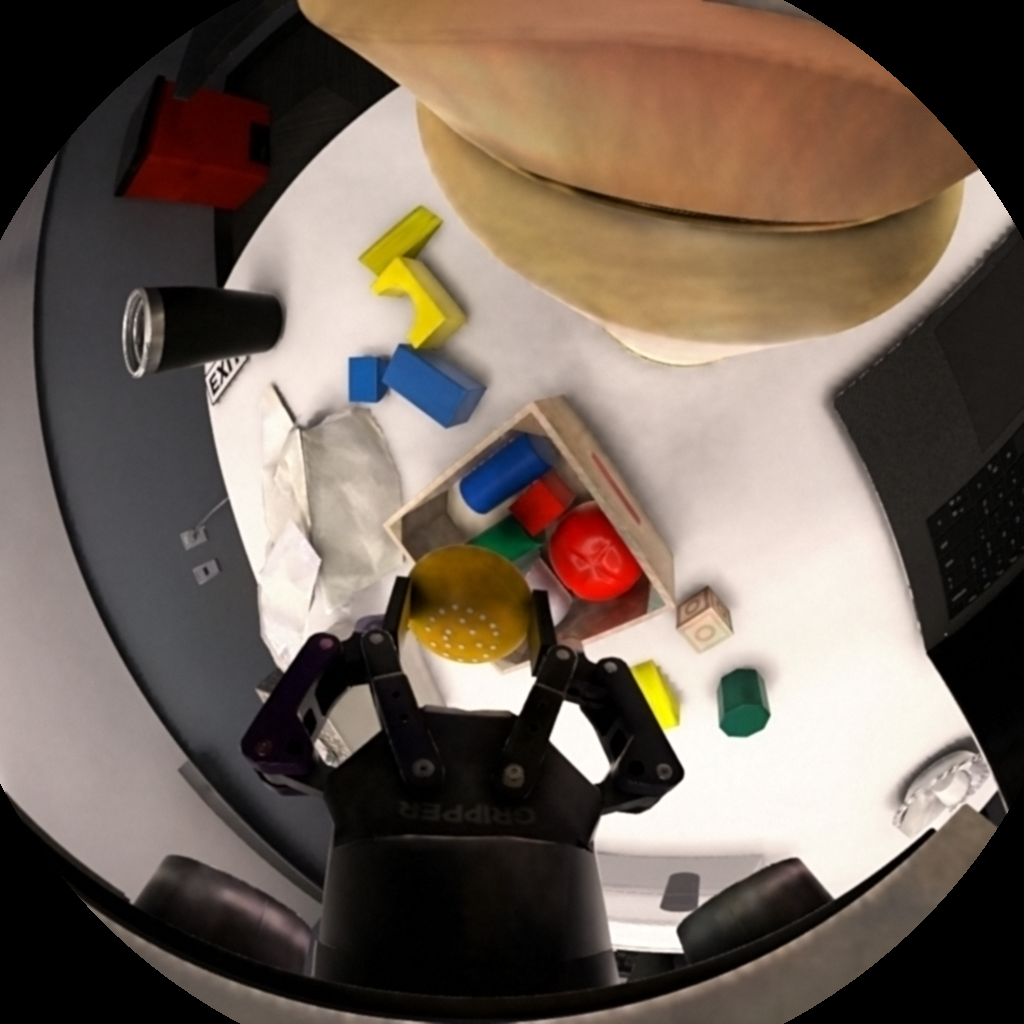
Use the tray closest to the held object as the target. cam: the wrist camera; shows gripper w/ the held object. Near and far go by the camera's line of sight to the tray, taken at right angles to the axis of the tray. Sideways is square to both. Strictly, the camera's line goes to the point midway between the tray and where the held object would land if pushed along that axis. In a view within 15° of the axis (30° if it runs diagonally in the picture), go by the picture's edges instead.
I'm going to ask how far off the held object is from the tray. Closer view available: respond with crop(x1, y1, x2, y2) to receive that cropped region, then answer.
crop(250, 290, 800, 840)
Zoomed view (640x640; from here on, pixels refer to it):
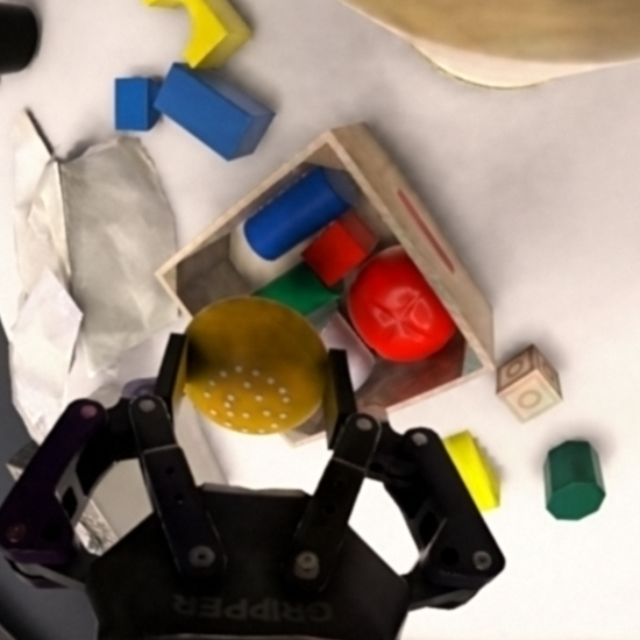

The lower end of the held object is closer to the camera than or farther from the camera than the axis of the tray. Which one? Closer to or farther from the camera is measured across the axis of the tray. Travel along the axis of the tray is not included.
farther

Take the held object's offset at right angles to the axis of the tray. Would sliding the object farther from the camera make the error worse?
Yes

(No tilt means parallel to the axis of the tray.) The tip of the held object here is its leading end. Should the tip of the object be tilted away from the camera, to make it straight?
No

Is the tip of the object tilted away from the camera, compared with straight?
Yes

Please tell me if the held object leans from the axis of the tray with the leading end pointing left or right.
left

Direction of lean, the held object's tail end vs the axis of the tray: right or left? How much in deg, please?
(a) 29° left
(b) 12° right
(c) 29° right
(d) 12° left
b
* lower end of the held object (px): (254, 362)
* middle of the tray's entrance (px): (308, 319)
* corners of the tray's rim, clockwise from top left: (161, 275), (329, 139), (483, 366), (293, 444)
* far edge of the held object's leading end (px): (220, 407)
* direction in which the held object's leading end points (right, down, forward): [0.10, -0.34, 0.94]
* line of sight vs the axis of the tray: 34°
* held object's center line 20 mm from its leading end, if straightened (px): (232, 387)
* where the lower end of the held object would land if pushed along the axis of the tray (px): (286, 325)
